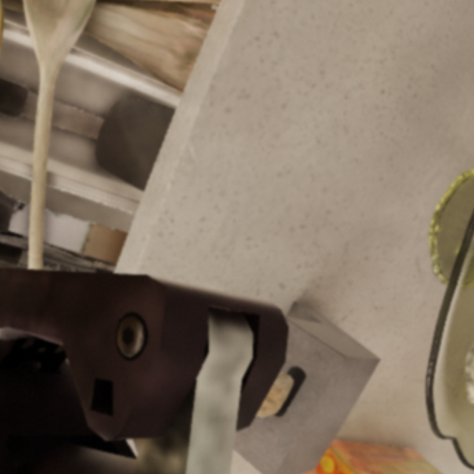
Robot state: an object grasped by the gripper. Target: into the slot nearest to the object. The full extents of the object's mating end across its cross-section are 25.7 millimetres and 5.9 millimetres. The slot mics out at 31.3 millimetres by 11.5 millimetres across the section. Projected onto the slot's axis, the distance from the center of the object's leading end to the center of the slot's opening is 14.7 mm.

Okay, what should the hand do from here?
Tilt the object's tail end 4° toward the bottom of the picture and 6° nearer to the camera, pivoting on its leading end. Shift the object 2.2 mm toward the top of the picture and 7.5 mm further from the camera. Then guide it straight in.
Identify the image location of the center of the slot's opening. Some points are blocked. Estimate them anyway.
(286, 391)
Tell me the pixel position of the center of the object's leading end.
(285, 395)
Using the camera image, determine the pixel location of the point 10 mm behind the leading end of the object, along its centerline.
(272, 394)
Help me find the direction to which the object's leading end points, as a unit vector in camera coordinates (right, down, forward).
[0.68, 0.32, 0.66]
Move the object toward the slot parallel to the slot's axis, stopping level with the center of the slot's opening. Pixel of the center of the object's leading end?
(298, 395)
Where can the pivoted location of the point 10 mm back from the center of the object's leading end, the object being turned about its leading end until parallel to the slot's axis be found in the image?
(274, 396)
